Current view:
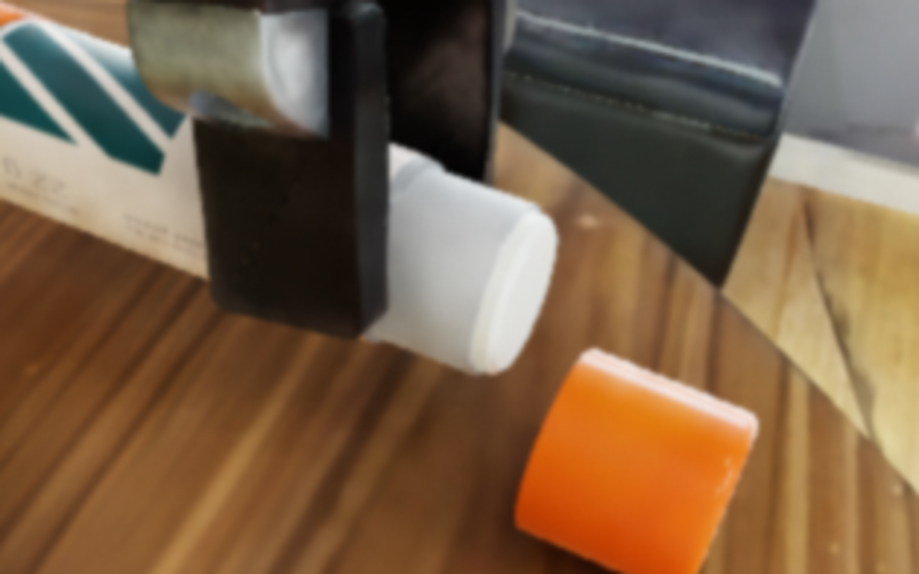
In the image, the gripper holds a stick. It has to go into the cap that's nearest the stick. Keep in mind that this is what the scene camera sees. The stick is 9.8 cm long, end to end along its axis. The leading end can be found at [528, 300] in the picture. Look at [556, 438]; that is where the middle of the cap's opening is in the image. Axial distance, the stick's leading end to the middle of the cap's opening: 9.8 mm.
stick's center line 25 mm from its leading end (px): [365, 238]
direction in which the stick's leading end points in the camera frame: [0.92, 0.36, -0.15]
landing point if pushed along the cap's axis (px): [594, 326]
